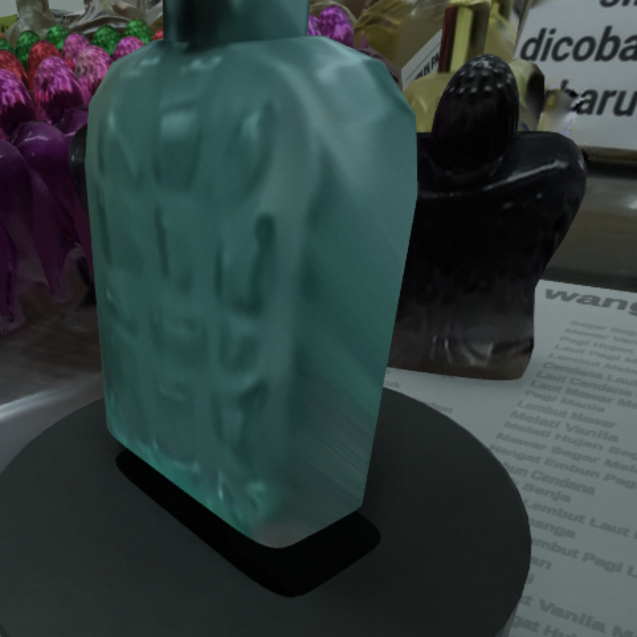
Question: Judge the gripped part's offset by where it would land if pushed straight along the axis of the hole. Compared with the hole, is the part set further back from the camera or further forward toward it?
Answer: Further back
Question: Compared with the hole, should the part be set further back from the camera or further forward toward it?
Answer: Further forward
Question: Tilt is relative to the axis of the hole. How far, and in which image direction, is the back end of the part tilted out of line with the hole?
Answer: 4° to the right
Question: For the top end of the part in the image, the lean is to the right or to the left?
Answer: right
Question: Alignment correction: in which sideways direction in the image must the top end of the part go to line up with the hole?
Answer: Left
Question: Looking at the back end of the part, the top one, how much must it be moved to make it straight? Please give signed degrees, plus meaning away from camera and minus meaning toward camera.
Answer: -3°
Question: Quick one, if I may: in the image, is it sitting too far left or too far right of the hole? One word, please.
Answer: left
